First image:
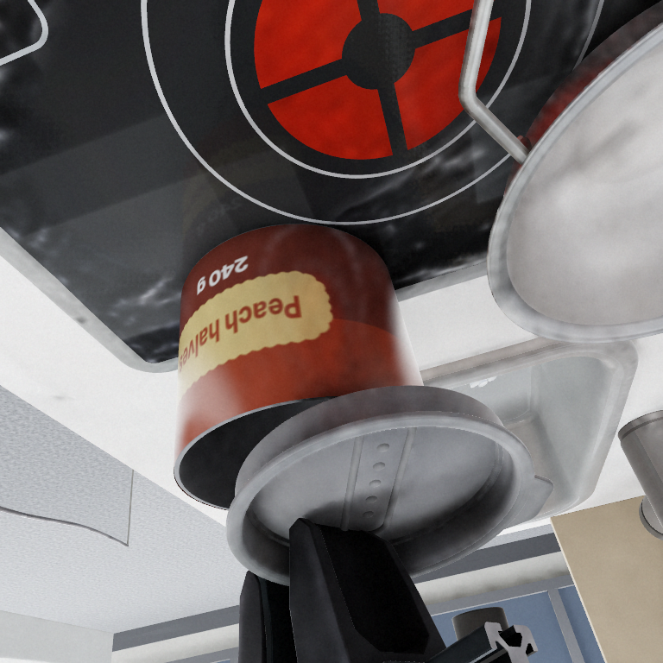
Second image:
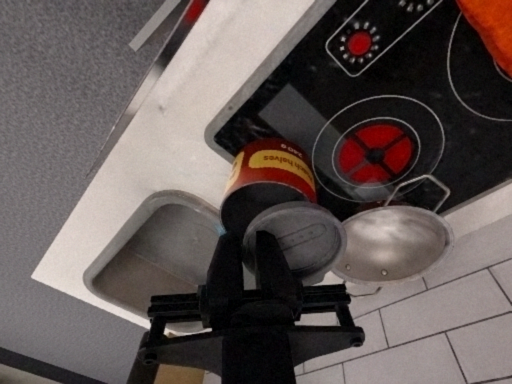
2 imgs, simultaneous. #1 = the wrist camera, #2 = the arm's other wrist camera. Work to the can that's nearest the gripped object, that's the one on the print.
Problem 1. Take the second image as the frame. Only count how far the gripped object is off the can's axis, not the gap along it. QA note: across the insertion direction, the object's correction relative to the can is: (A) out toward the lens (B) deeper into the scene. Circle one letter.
A
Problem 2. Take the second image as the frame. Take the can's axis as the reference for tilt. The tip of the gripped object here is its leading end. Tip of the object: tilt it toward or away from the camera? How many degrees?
Toward, 5°
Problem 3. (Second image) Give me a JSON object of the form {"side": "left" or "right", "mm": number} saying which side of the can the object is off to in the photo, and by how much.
{"side": "right", "mm": 15.6}
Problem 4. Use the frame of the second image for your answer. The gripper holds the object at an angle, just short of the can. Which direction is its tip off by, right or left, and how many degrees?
Left, 10 degrees
